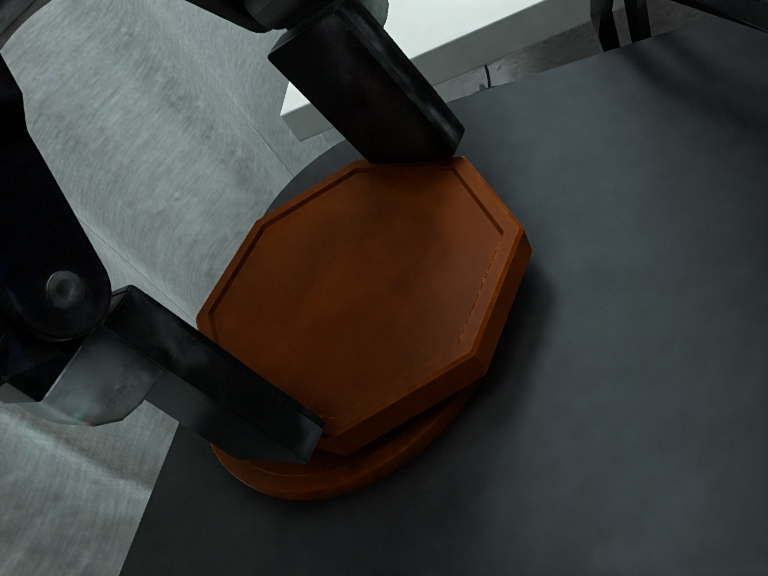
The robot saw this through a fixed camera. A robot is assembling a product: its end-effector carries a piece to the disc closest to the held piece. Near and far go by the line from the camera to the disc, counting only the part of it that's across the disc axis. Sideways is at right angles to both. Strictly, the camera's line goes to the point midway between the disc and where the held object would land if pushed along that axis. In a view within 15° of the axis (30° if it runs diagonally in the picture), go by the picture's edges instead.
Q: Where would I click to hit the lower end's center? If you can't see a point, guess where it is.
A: (361, 297)
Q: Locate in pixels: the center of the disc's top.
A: (338, 337)
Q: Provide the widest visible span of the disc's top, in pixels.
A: 337 px
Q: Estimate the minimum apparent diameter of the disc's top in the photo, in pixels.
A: 218 px
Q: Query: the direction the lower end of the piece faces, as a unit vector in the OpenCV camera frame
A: [0.40, 0.60, 0.69]
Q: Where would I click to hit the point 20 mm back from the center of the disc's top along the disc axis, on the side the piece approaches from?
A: (283, 275)
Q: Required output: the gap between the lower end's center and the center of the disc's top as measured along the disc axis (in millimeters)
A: 6 mm
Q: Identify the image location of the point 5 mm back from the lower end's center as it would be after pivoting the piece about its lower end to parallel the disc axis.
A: (348, 281)
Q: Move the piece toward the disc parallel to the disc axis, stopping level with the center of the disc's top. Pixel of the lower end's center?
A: (374, 314)
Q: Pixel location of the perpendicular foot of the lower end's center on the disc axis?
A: (323, 320)
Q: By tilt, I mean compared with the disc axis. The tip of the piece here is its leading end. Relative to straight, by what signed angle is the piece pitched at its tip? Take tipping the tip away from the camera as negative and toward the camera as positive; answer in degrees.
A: -4°
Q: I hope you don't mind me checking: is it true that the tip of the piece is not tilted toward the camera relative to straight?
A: Yes
